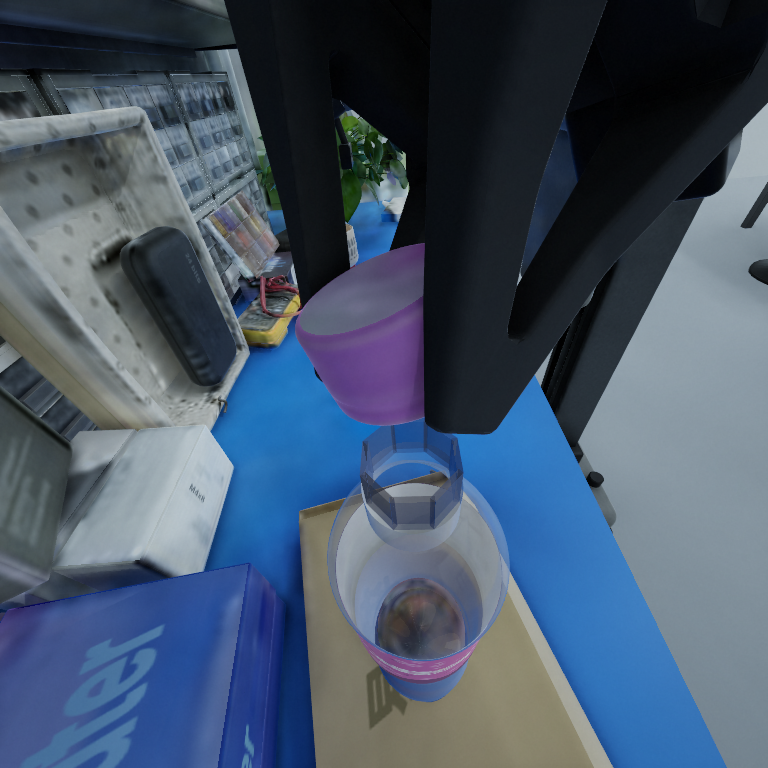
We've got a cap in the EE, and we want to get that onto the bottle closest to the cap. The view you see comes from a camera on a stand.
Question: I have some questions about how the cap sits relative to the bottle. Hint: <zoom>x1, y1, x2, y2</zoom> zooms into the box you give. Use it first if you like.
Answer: <zoom>190, 210, 580, 600</zoom>
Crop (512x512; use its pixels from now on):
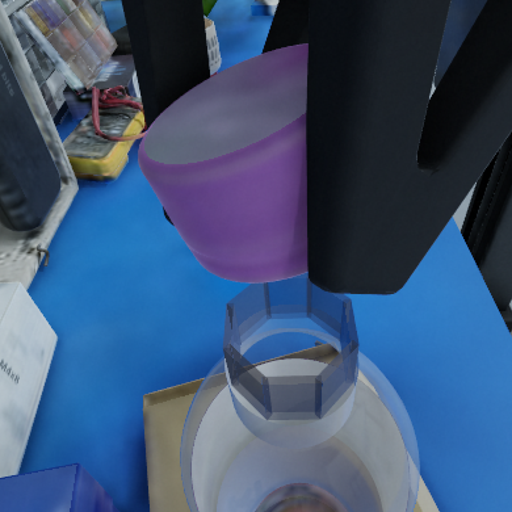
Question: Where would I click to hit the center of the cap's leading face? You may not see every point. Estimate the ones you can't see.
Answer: [286, 203]
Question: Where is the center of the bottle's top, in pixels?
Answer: [289, 322]
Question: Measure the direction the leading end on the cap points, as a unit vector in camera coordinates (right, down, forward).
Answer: [0.39, 0.71, 0.58]
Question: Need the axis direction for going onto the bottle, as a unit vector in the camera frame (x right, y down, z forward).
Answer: [0.08, 0.73, 0.68]
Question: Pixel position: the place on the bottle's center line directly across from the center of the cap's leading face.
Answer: [284, 218]
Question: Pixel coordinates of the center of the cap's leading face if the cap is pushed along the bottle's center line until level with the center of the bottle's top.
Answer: [290, 307]
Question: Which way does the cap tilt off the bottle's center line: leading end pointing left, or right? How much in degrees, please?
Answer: right, 18 deg
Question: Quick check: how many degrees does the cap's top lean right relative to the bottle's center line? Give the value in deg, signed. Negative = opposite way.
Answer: -18
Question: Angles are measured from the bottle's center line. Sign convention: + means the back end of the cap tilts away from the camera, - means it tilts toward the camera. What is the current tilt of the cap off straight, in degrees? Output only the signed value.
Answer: +3
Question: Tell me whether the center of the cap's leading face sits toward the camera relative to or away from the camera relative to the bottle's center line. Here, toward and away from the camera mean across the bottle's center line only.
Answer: away
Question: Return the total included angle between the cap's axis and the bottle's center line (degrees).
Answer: 18 deg
